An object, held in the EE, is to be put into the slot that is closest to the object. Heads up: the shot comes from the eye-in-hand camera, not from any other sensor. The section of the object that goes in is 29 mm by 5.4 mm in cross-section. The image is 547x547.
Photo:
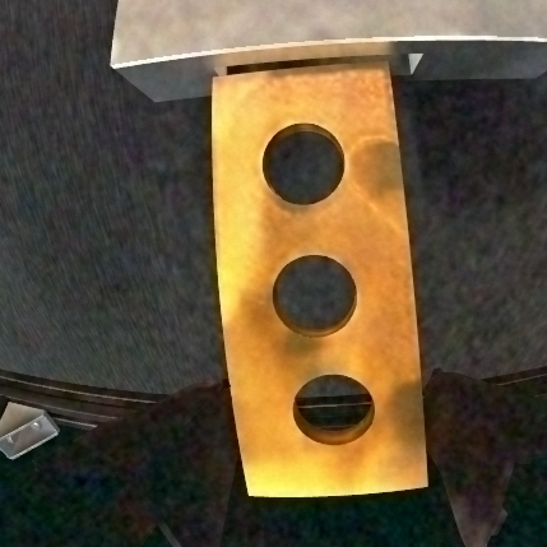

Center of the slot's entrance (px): [318, 69]
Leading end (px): [300, 72]
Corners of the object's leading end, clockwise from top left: [212, 74], [388, 60], [384, 72], [220, 85]
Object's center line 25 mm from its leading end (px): [310, 226]
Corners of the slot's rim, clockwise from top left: [213, 67], [423, 53], [411, 74], [226, 87]

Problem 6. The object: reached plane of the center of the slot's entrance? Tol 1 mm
Yes
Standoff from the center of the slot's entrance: 0.3 mm
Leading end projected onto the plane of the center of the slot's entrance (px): [300, 70]
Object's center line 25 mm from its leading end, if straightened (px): [311, 226]

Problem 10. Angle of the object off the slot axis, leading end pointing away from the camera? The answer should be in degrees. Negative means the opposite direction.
-0.2

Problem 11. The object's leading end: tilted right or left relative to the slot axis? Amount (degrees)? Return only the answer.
0.3° right
